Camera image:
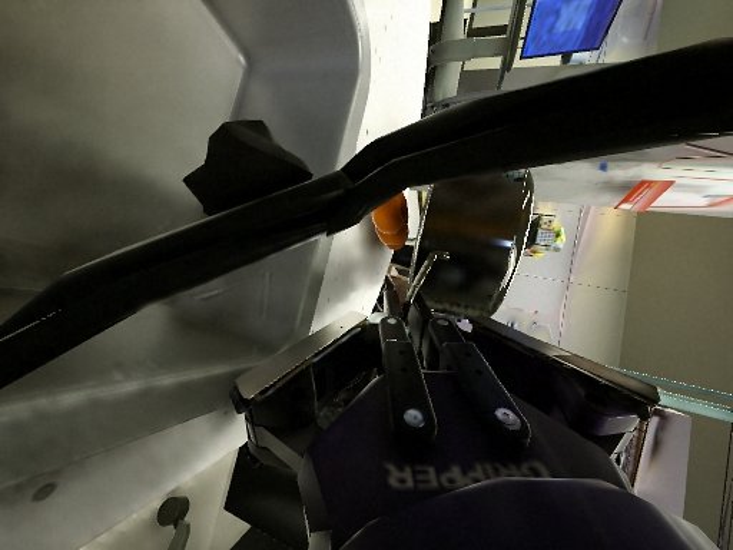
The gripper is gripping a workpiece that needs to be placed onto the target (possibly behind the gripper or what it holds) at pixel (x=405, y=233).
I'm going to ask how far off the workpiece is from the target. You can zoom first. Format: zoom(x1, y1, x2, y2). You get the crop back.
zoom(310, 100, 560, 350)
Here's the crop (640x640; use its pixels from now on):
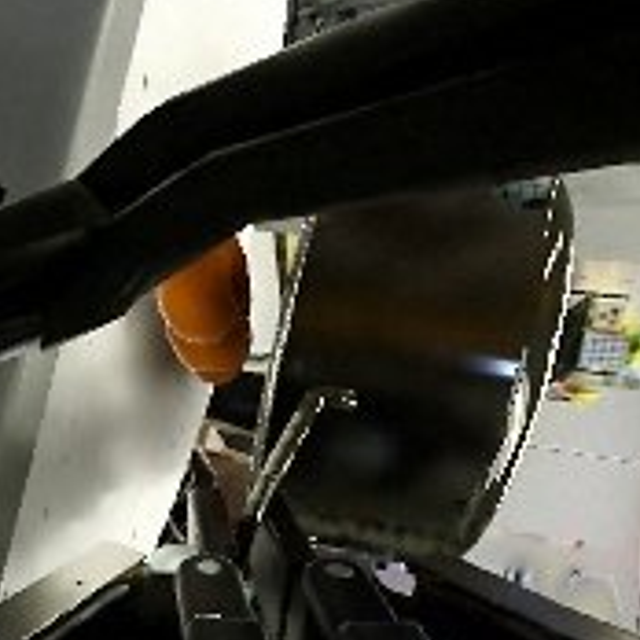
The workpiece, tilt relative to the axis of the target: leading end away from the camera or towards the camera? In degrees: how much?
1° towards
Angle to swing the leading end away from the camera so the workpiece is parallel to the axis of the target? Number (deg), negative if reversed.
+1
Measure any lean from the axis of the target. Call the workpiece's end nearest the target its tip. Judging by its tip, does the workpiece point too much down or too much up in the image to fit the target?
up
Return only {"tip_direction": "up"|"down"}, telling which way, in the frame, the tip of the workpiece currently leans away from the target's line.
{"tip_direction": "up"}
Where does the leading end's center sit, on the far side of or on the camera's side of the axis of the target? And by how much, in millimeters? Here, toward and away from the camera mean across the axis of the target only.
Unclear from this view: probably between 17.0 mm to the camera's side and 9.0 mm to the far side. I'd look again from closer, or from another side.
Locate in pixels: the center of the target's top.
(244, 343)
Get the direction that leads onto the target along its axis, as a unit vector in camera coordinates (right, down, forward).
[-0.94, -0.18, 0.31]
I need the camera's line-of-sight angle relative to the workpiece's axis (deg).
85
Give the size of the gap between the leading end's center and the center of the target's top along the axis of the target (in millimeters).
17.4
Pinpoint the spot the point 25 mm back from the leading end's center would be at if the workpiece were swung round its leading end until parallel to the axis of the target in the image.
(380, 354)
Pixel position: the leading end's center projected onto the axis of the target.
(297, 350)
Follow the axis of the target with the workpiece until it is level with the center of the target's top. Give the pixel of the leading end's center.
(246, 336)
